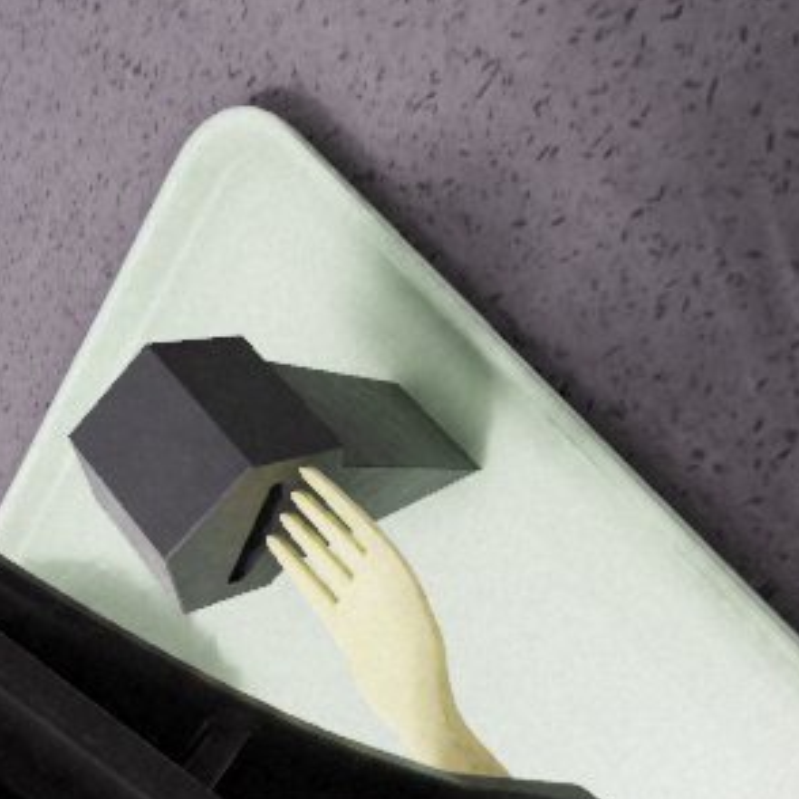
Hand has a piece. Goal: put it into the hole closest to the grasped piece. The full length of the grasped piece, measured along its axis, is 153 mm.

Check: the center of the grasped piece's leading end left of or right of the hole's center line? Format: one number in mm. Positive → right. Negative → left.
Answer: 7.8

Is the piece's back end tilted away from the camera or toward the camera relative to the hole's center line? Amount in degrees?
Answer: 0°

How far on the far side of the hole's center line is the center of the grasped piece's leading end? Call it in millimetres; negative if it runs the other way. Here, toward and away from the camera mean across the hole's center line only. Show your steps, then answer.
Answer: Leading end at [288, 502], hole at [262, 533]
Gap along the axis ≈ 0.7 mm
Pushed straight in, it lands at [286, 500]
Its miss has a component of 9.5 px toward the camera
Scale that way ≈ 2.26 px/mm
Offset = 9.5 / 2.26 = 4.2 mm
Answer: -4.2

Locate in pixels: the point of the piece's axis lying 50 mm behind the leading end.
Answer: [458, 695]

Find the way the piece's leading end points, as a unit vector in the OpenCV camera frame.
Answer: [-0.62, -0.72, 0.33]

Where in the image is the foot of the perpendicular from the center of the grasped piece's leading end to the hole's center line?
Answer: [264, 535]
